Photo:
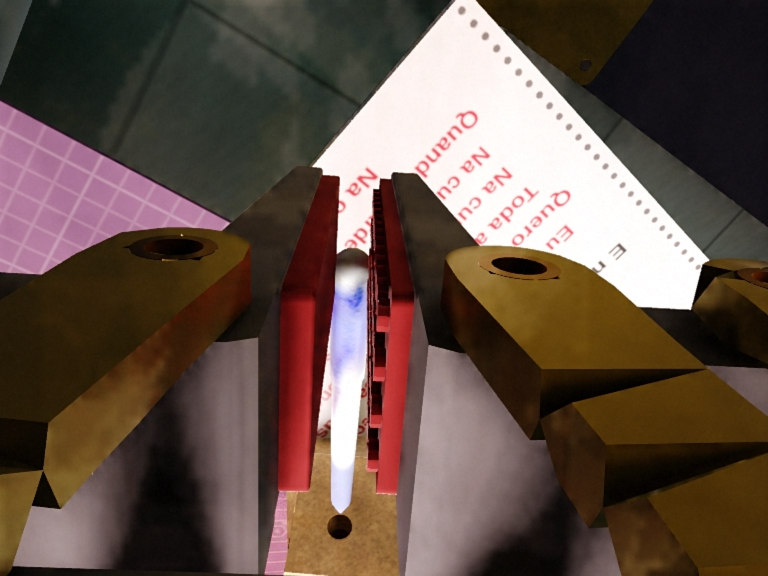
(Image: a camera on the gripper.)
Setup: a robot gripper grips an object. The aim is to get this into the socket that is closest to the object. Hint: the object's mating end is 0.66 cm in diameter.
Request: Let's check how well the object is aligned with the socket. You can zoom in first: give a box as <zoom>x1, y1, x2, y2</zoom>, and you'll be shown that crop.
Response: <zoom>300, 460, 400, 560</zoom>
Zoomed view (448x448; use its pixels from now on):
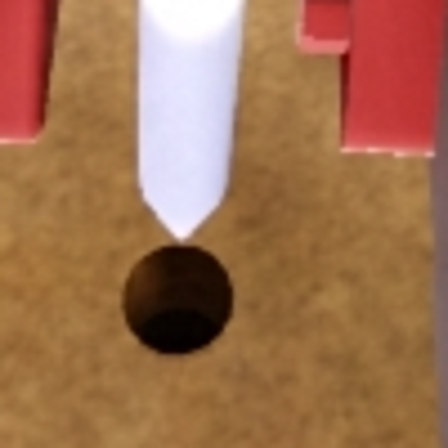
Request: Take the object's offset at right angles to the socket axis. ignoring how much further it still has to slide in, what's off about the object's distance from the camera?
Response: it's too far
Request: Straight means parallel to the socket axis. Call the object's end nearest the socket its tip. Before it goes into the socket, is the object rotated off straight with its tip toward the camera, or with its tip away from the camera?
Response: It's rotated with its tip away from the camera.
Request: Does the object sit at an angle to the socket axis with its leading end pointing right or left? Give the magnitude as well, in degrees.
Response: 1 degree left
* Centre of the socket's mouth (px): (177, 298)
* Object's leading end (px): (181, 228)
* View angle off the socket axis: 22 degrees
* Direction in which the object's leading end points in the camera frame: [-0.07, 0.57, 0.82]
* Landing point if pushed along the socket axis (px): (181, 283)
